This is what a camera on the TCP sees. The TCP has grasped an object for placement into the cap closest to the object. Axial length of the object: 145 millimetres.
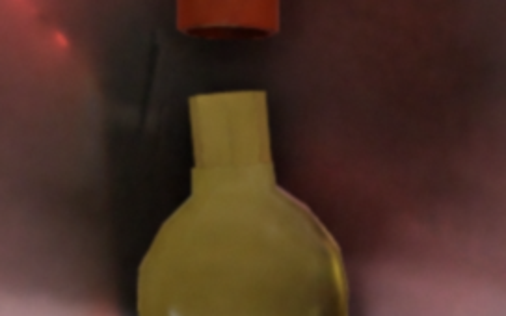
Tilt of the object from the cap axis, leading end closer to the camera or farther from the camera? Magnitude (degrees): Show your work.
If it were straight, the object would be seen about 87° from end-on
It's seen about 87° from end-on
Its back end leans 87 - 87 = 0°
So: 0°
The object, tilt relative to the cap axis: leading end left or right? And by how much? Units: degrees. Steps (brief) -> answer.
Leading end at (227, 94)
30 mm back along its center line: (239, 236)
If it were straight, that would be at (226, 237)
The difference has a component of 13.2 px right
At about 4.74 px/mm, that's 13.2 / 4.74 = 2.8 mm
Its back end leans asin(2.8 / 30) = 5° that way, so its leading end points left
So: 5° left
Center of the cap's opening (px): (228, 32)
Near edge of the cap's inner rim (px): (228, 26)
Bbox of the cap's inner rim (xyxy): [185, 26, 270, 38]
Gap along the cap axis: 12.3 mm
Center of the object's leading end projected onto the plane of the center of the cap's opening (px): (227, 34)
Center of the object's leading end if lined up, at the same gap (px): (228, 94)
